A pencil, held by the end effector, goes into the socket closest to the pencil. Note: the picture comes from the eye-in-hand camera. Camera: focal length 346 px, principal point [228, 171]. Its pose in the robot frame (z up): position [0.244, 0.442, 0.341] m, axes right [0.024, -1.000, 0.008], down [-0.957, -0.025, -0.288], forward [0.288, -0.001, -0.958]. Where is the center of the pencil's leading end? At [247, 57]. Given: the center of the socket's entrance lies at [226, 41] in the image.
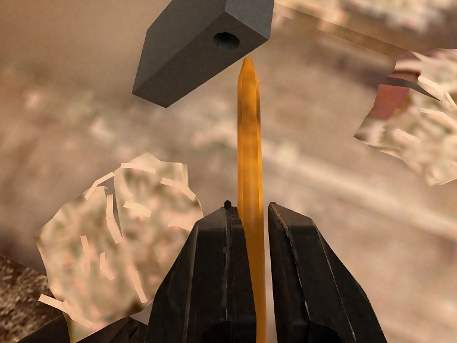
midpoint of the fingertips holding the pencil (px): [249, 210]
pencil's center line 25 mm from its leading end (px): [248, 119]
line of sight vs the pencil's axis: 52°
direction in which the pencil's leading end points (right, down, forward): [0.01, -0.94, 0.34]
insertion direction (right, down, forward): [0.14, -0.95, 0.29]
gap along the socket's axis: 5.1 mm
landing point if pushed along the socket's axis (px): [249, 46]
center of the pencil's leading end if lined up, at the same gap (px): [224, 53]
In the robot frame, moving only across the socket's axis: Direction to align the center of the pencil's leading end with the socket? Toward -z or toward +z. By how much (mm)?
0.9 mm +z
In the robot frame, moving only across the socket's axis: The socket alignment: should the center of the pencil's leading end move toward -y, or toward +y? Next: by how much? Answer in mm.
8.5 mm +y
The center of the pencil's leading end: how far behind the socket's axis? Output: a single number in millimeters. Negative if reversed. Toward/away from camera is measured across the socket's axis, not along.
+0.4
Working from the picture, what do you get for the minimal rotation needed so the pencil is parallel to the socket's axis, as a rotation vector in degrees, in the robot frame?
[0, -3, -8]
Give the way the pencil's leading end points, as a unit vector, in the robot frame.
[1.00, 0.02, -0.05]
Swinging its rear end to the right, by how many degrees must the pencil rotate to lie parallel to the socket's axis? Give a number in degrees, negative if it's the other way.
-7
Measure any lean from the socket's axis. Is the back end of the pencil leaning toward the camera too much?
Yes
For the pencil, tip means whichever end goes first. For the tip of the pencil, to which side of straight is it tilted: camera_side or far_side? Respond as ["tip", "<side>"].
["tip", "far_side"]
